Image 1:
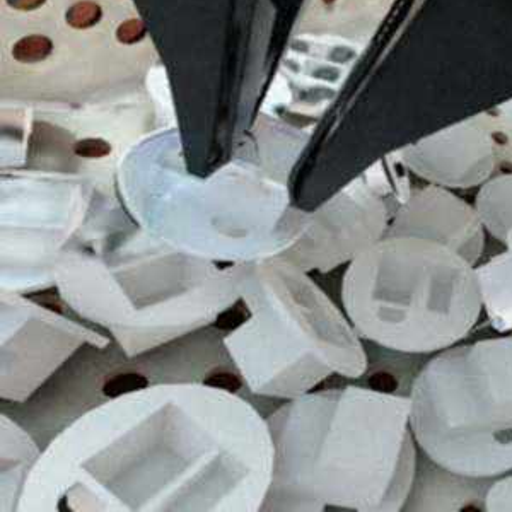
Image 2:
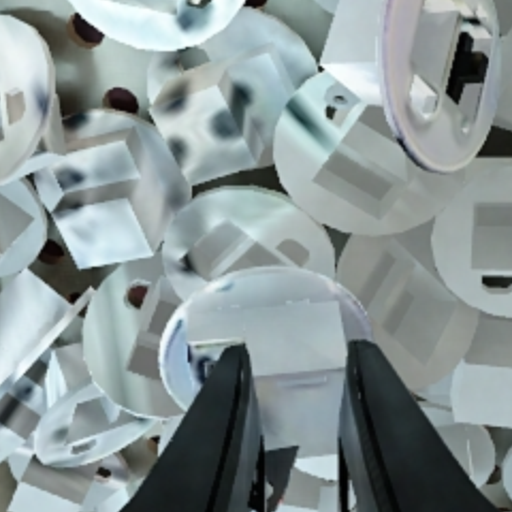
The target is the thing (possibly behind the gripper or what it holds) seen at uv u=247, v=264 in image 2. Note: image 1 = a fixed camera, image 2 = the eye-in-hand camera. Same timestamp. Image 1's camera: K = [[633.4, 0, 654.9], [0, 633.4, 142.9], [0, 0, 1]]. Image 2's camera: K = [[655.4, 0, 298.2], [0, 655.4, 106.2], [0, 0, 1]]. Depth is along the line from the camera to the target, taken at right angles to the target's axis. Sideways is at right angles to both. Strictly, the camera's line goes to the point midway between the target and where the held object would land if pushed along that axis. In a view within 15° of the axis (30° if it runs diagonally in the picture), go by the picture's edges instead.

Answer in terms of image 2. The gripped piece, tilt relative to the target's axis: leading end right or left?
Left

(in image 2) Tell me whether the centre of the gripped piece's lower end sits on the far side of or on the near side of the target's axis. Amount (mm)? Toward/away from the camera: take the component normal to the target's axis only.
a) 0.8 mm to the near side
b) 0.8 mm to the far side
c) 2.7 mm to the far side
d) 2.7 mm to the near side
d

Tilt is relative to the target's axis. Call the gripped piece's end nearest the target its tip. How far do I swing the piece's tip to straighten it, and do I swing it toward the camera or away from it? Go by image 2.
4°, toward the camera

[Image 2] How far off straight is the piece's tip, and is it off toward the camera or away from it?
4°, away from the camera

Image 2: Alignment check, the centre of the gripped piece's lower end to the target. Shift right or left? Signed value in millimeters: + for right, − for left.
-6.8

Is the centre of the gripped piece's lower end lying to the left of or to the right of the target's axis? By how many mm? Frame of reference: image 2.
6.8 mm right
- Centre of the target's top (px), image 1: (164,258)
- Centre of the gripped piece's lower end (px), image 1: (219,195)
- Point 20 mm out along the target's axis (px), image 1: (174,192)
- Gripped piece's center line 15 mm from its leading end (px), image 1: (248,146)
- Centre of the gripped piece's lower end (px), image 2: (267,346)
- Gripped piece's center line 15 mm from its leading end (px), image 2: (273,425)
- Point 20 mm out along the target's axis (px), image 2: (225,342)
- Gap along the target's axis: 21.2 mm
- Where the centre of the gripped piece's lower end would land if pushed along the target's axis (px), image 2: (284,262)
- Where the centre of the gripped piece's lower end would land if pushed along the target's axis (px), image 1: (206,263)

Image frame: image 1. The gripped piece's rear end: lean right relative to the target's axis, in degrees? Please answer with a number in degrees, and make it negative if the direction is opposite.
12
